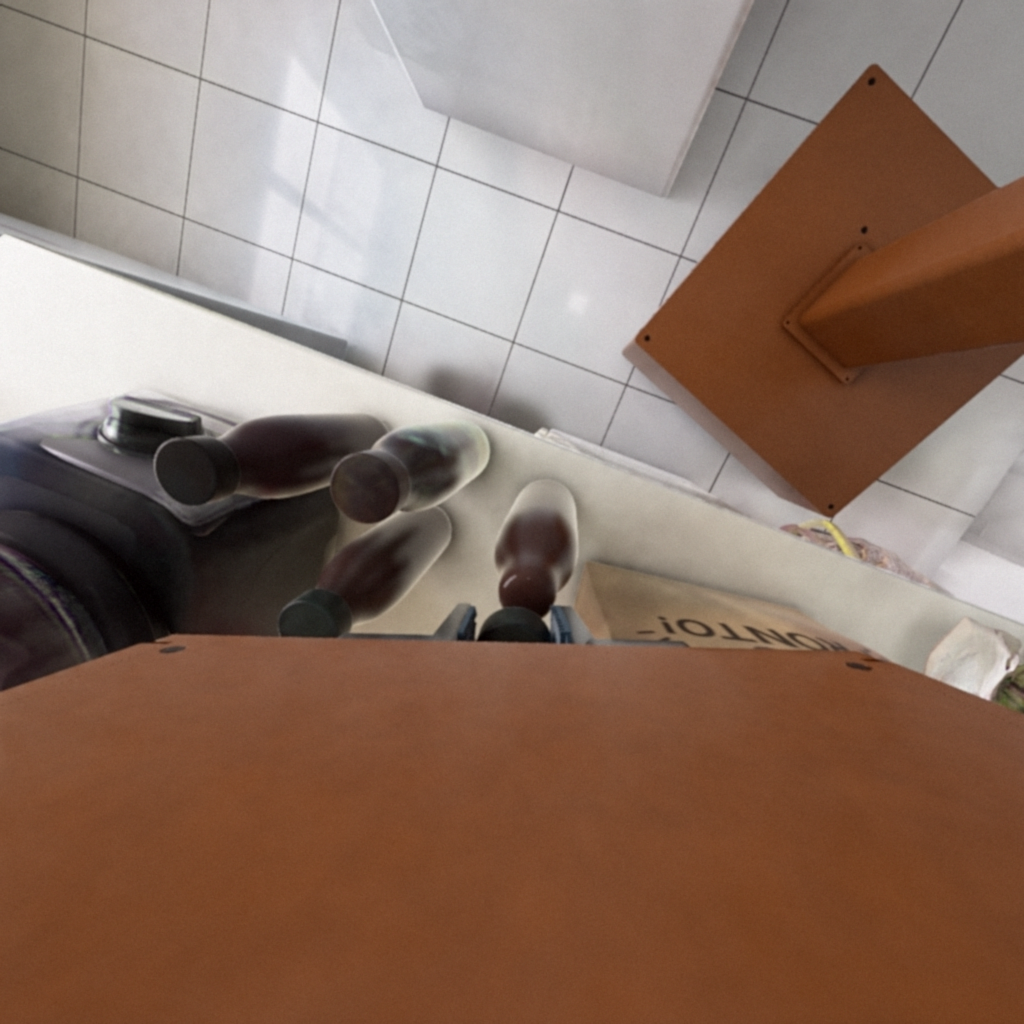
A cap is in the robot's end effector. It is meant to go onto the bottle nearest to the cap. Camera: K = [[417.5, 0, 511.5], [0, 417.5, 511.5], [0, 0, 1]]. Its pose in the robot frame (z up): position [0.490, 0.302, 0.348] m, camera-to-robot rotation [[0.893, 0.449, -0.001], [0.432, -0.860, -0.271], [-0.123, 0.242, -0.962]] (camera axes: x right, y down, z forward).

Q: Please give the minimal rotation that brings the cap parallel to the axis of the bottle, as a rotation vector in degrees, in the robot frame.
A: [1, -1, 0]
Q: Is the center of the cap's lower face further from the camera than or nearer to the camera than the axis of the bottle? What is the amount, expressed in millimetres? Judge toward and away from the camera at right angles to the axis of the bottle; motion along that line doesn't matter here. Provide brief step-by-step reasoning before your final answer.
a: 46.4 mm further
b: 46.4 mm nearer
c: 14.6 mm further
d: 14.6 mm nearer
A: Leading end at (515, 640), bottle at (525, 599)
Gap along the axis ≈ 10.0 mm
Pushed straight on, it lands at (517, 628)
Its miss has a component of 29.5 px further from the camera
Scale that way ≈ 2.02 px/mm
Offset = 29.5 / 2.02 = 14.6 mm
=> c
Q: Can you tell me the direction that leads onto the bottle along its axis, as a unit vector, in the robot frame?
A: [0.00, 0.00, -1.00]
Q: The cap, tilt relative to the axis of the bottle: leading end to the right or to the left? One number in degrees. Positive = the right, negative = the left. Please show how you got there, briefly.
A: Leading end at (515, 640)
10 mm back along its center line: (512, 652)
If it were straight, that would be at (512, 653)
The difference has a component of 0.4 px to the right
At about 2.47 px/mm, that's 0.4 / 2.47 = 0.2 mm
Its rear end leans asin(0.2 / 10) = 1° that way, so its leading end points to the left
=> -1
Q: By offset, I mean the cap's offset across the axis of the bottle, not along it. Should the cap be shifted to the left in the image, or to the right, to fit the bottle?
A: It should be shifted to the right.
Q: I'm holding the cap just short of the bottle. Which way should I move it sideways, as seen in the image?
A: Right.
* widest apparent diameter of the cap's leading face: 74 px
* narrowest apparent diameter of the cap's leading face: 65 px
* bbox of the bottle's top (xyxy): [502, 577, 549, 621]
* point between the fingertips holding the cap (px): (513, 632)
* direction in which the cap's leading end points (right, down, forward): [0.11, -0.23, 0.97]
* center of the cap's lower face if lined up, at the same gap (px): (523, 610)
